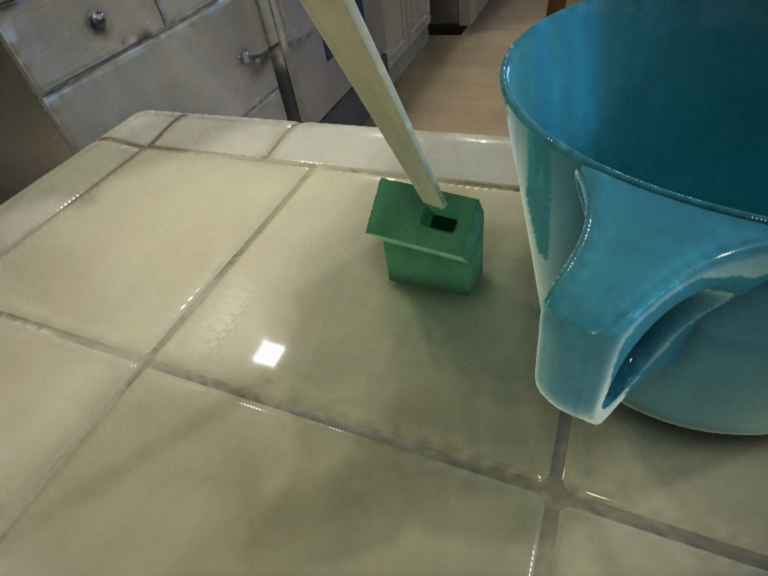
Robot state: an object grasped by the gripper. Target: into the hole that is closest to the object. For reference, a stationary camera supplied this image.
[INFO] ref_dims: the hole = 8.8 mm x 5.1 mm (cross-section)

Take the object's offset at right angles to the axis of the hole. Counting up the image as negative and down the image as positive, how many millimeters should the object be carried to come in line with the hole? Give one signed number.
-0.6 mm

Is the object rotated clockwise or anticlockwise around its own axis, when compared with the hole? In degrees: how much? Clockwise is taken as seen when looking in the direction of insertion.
clockwise, 4 deg

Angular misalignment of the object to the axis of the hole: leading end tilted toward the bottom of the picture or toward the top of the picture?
down

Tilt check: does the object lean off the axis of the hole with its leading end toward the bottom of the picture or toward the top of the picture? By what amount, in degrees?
down, 5 deg

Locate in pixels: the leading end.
(435, 203)

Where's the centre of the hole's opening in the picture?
(439, 218)

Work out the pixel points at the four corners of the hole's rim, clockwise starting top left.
(424, 204), (459, 212), (453, 233), (418, 224)

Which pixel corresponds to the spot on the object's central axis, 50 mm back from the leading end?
(352, 55)

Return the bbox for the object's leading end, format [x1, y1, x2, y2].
[422, 196, 447, 209]

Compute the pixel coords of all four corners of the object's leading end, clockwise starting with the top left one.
(425, 196), (447, 203), (445, 209), (422, 202)

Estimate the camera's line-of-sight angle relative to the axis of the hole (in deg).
14 deg

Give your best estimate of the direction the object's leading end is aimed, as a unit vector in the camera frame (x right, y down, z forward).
[0.26, 0.12, 0.96]

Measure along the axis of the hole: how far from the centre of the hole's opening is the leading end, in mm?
Hard to tell when looking along the axis: probably 16 to 28 mm. A look from the side would help.

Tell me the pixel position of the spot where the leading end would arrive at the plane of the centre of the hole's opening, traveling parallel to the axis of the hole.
(450, 220)

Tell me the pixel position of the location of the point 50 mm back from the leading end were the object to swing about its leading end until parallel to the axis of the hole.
(346, 98)

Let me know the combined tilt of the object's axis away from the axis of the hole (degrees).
5 deg
